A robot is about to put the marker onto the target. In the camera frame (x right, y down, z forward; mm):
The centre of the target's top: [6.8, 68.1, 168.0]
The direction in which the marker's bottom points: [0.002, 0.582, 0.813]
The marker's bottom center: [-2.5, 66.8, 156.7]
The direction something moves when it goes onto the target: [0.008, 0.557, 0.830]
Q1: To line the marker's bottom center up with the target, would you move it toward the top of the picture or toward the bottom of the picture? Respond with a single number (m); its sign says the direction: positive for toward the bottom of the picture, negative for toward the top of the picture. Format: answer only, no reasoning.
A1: -0.005
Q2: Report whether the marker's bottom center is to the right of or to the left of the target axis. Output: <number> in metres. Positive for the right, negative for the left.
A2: -0.009
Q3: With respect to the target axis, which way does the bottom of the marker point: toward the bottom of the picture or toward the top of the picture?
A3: down
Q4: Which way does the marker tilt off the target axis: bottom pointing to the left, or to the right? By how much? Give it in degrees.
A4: 0 degrees
